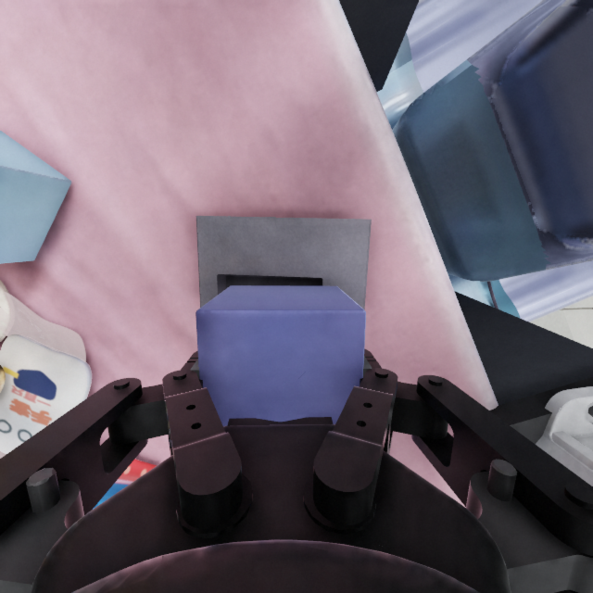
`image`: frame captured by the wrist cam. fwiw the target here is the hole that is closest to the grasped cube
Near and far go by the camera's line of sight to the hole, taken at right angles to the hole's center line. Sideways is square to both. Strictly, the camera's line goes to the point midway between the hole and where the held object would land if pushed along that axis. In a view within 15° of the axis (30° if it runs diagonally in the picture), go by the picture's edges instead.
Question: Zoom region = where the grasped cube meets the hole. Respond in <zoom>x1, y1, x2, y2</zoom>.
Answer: <zoom>200, 200, 450, 450</zoom>
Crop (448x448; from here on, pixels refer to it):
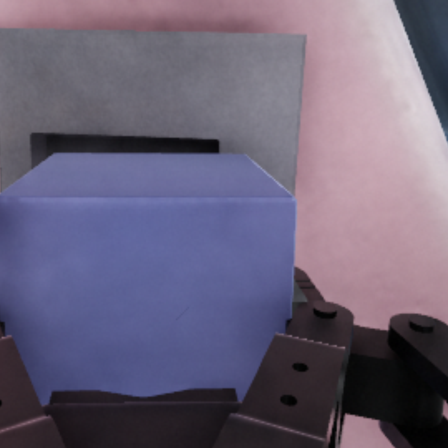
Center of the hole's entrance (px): [123, 233]
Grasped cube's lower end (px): [150, 251]
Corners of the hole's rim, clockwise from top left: [30, 132], [219, 139], [211, 329], [36, 317]
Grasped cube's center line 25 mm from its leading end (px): [149, 278]
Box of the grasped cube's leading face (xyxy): [52, 152, 246, 345]
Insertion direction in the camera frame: [0.08, -0.21, 0.98]
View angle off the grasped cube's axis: 19°
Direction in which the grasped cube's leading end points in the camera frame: [-0.03, -0.18, 0.98]
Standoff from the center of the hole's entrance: 6 mm
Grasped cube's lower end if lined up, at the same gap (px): [119, 239]
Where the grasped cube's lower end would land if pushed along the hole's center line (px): [152, 245]

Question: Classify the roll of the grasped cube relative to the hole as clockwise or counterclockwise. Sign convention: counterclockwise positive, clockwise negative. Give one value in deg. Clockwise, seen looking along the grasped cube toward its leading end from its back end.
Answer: 1

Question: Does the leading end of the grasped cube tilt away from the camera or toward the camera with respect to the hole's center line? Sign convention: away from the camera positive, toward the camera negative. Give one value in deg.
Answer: 4

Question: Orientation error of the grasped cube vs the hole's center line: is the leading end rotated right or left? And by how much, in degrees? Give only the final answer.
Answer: 5° left

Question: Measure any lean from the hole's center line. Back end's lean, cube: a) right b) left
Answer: a
